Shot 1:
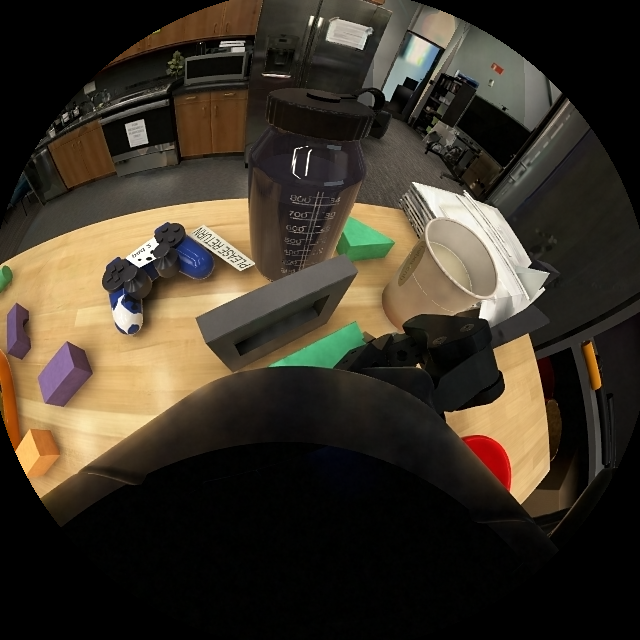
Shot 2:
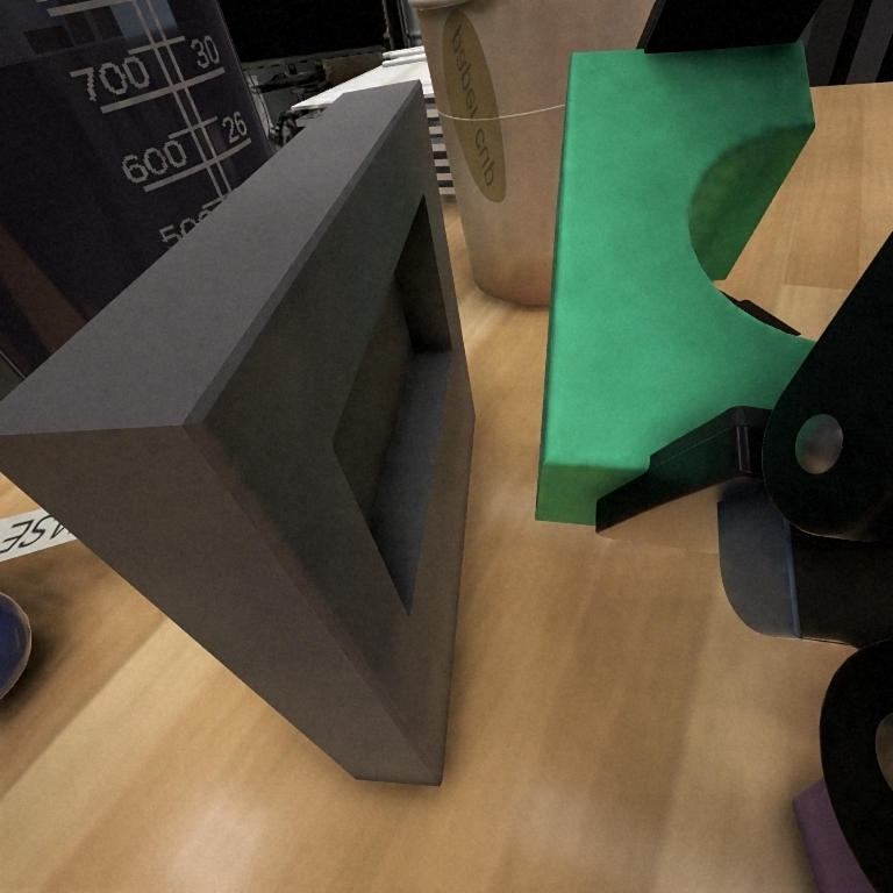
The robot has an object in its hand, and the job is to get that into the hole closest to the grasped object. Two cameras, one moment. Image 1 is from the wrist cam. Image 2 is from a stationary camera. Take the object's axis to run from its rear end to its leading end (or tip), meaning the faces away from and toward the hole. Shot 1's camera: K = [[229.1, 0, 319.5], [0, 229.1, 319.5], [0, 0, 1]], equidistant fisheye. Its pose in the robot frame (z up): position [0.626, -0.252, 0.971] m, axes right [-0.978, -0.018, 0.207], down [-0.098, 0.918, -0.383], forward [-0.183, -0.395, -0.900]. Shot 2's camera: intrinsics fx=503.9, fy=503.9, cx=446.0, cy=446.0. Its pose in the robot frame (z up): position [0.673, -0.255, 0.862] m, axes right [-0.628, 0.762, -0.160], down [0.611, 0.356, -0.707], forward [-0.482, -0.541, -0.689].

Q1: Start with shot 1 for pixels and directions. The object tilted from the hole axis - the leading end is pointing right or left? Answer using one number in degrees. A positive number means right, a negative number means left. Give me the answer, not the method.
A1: 5
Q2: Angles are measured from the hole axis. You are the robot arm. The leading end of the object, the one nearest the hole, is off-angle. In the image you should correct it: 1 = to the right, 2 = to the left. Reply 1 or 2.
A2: 2
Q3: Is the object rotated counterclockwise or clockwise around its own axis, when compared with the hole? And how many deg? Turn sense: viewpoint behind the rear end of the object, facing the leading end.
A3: Counterclockwise, 25°
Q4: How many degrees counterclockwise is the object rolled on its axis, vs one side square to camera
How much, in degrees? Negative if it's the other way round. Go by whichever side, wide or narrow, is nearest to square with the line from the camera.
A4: 9
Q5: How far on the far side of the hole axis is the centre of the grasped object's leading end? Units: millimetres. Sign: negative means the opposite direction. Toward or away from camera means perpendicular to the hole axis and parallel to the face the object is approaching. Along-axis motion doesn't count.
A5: -8
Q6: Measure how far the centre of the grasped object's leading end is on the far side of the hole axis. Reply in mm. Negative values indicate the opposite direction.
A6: -8
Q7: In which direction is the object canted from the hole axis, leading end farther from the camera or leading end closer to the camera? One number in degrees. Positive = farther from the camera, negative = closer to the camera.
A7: -4
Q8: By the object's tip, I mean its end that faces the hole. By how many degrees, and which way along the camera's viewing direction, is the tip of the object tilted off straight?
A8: 4° toward the camera
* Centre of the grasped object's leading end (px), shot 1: (309, 347)
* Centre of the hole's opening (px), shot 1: (282, 326)
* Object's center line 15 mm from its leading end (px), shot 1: (318, 366)
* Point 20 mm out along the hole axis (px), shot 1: (295, 348)
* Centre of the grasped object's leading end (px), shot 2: (551, 299)
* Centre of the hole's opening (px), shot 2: (417, 376)
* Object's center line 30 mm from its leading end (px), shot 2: (732, 303)
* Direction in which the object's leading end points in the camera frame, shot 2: [-0.98, -0.07, 0.17]
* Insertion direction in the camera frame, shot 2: [-0.98, 0.04, 0.18]
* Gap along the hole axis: 26 mm
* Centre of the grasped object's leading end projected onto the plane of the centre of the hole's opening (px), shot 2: (412, 312)
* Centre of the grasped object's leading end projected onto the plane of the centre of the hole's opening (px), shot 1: (291, 317)
